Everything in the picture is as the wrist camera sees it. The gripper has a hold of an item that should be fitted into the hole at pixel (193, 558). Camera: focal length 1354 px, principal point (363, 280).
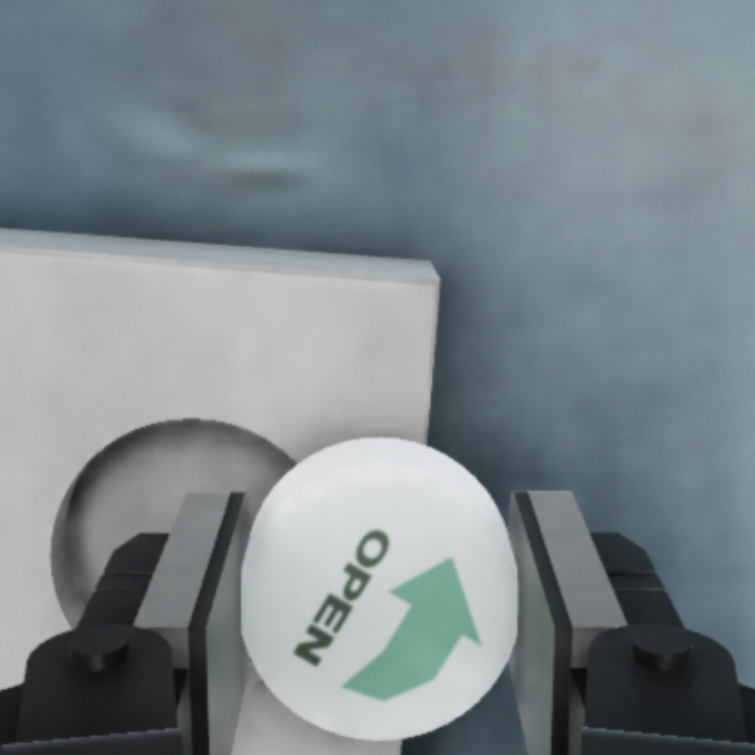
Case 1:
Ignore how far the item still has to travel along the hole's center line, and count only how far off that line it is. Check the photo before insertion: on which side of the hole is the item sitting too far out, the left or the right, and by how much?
The right, 23 mm
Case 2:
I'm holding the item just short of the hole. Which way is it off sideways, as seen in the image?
Right.
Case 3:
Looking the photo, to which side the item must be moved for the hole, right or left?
Left
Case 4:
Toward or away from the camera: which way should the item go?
Away from the camera
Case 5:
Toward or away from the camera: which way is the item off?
Toward the camera
